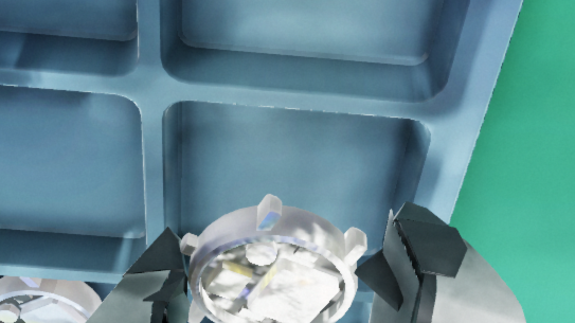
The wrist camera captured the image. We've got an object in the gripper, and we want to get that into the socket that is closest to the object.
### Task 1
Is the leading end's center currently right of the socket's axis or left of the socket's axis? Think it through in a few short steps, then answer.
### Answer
Leading end at (273, 257), socket at (287, 206)
Gap along the axis ≈ 25.3 mm
Pushed straight in, it lands at (276, 183)
Its miss has a component of 11.5 px left
Scale that way ≈ 3.92 px/mm
Offset = 11.5 / 3.92 = 2.9 mm
Final answer: Left

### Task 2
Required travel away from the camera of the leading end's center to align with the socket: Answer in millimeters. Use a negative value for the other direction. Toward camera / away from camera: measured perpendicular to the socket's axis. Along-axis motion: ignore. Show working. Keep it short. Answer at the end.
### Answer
Leading end at (273, 257), socket at (287, 206)
Gap along the axis ≈ 25.3 mm
Pushed straight in, it lands at (276, 183)
Its miss has a component of 23.2 px closer to the camera
Scale that way ≈ 2.89 px/mm
Offset = 23.2 / 2.89 = 8.0 mm
Final answer: 8.0

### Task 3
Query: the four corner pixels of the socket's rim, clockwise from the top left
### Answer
(163, 98), (434, 121), (386, 293), (166, 276)

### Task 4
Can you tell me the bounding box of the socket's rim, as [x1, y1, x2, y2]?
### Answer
[163, 98, 434, 293]

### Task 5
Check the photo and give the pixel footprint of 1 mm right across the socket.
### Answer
3.9

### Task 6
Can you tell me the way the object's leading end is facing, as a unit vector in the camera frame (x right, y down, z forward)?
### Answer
[0.03, -0.69, 0.73]

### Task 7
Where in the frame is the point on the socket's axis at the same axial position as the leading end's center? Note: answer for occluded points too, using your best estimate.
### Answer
(285, 281)

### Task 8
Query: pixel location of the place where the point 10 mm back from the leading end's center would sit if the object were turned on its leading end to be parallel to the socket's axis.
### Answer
(272, 291)
